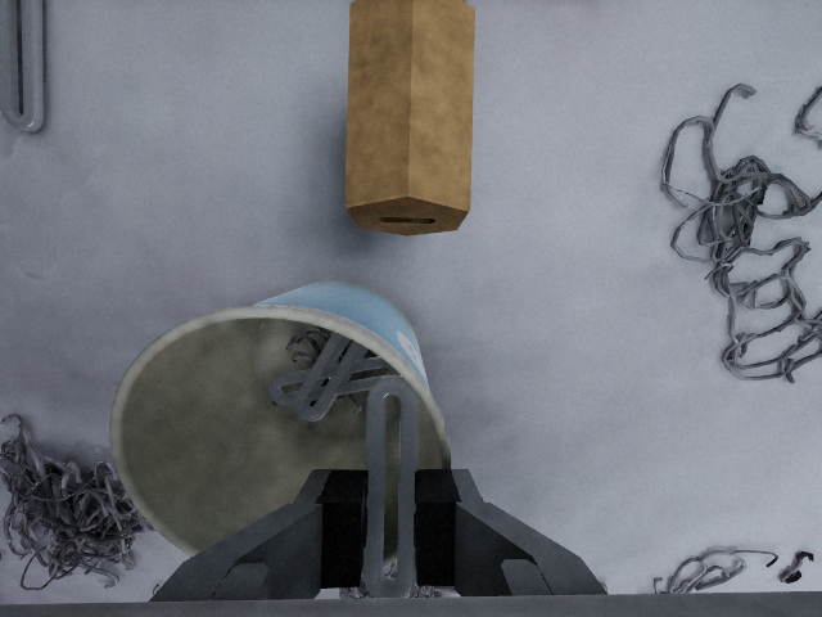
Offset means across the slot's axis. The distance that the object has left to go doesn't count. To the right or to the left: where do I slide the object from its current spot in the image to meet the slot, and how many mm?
To the right, 2.6 mm
